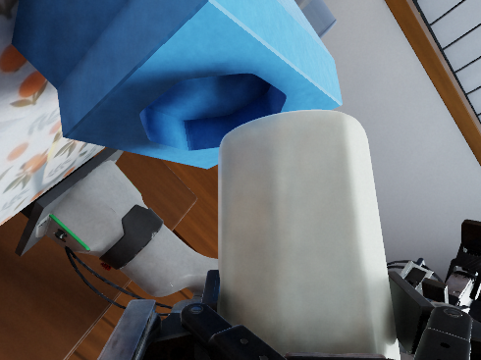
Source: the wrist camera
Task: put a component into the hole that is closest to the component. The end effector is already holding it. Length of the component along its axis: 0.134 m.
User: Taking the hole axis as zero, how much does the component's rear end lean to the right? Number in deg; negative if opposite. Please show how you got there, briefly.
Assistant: Leading end at [286, 136]
50 mm back along its center line: [293, 240]
If it were straight, that would be at [304, 238]
The difference has a component of 10.4 px to the left
At about 2.16 px/mm, that's 10.4 / 2.16 = 4.8 mm
Its rear end leans asin(4.8 / 50) = 6° that way, so its leading end points to the right
Answer: -6
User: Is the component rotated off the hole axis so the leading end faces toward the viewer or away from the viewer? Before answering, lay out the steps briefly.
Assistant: If it were straight, the component would be seen about 68° from end-on
It's seen about 72° from end-on
Its rear end leans 72 - 68 = 4° away from the viewer, so its leading end points toward the viewer
Answer: toward
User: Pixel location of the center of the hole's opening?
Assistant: [213, 119]
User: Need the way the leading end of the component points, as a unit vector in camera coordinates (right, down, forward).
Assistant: [-0.07, -1.00, -0.02]
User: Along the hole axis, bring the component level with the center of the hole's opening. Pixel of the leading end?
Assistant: [281, 104]
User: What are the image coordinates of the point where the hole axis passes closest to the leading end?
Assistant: [218, 151]
